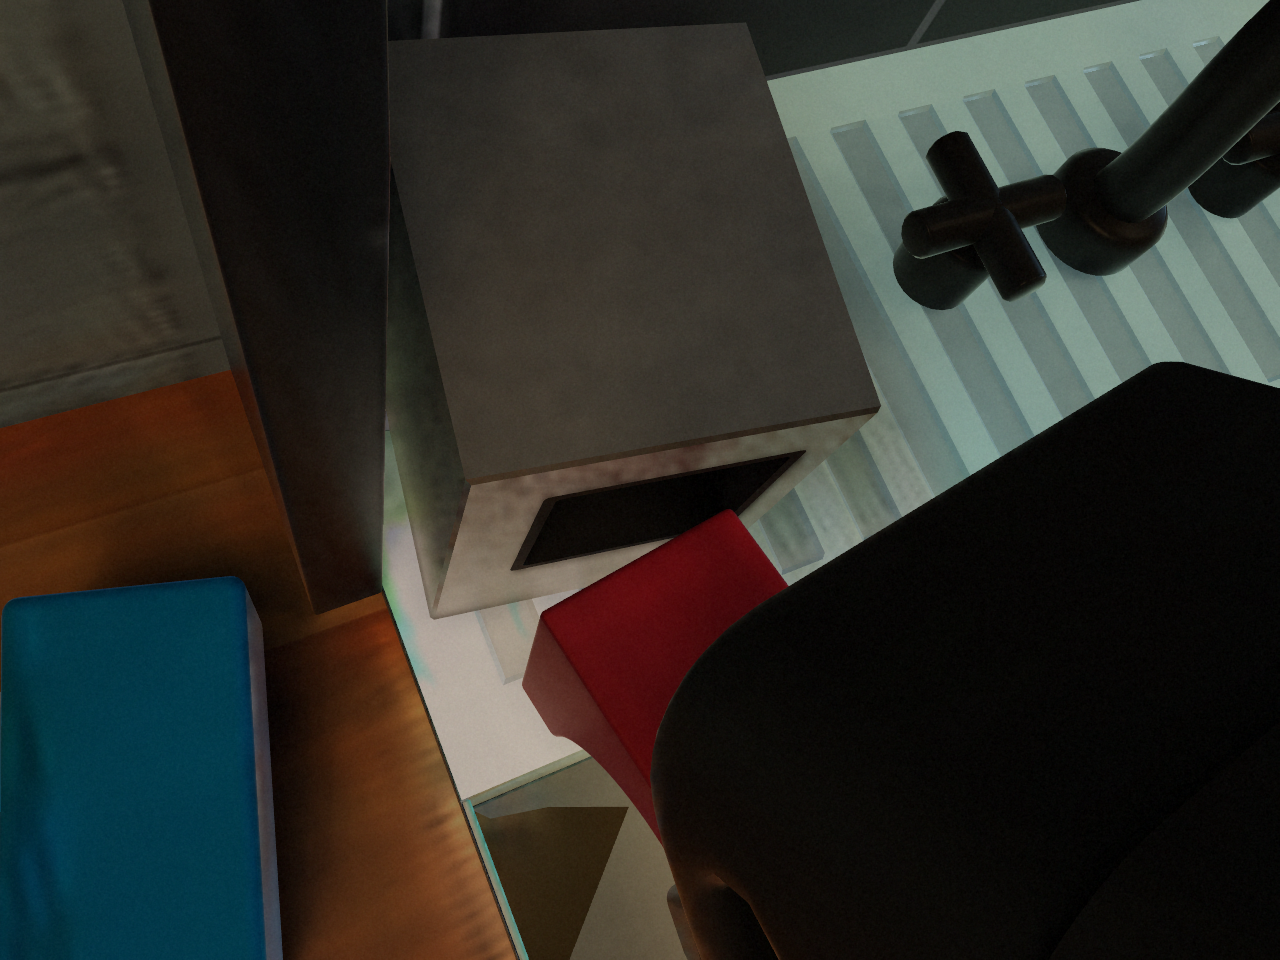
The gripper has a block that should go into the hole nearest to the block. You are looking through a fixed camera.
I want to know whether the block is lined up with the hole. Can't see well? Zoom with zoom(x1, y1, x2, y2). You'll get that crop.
zoom(280, 350, 850, 920)
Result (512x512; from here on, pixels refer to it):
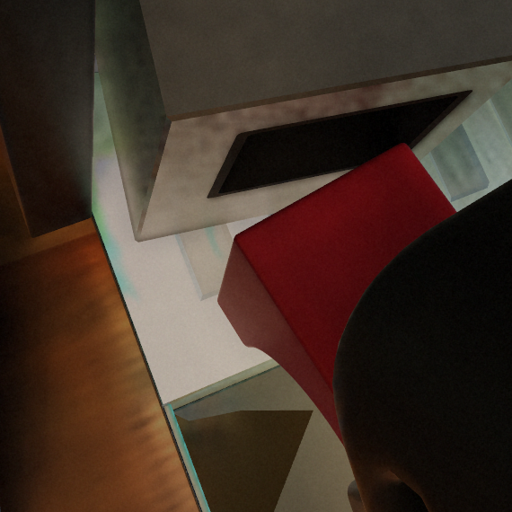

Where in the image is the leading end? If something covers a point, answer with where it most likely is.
(305, 222)

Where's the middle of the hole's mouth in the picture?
(331, 147)

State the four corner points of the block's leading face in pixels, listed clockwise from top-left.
(232, 234), (405, 138), (363, 213), (214, 300)

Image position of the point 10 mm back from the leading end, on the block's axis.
(342, 276)

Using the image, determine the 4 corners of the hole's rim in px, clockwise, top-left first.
(248, 135), (459, 95), (395, 157), (217, 194)

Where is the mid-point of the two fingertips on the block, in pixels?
(446, 446)

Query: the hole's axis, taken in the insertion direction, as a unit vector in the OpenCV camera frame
[-0.26, -0.93, 0.27]

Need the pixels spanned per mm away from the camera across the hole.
1.5

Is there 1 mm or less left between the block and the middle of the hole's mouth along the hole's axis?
no

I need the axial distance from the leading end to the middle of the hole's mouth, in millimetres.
10.0

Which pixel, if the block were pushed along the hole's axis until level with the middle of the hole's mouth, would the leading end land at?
(289, 161)

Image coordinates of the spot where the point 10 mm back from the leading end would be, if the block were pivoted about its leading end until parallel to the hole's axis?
(322, 286)

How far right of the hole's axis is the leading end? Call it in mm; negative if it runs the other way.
-6.8

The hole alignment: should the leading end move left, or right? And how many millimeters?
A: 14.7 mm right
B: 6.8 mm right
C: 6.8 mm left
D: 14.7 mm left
B

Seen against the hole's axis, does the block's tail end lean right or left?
right

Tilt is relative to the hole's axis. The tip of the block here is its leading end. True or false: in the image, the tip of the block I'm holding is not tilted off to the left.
False

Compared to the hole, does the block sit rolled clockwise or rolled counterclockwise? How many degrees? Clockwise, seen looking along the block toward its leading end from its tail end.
1° clockwise

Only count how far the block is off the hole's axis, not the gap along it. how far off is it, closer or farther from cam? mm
farther, 1.3 mm

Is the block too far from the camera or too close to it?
Too far from the camera, by 1.3 mm.

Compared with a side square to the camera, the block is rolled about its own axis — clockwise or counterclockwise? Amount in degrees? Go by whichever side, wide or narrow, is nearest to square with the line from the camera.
20° clockwise

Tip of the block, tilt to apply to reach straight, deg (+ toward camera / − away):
4°

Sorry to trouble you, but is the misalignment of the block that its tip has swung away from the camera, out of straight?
Yes
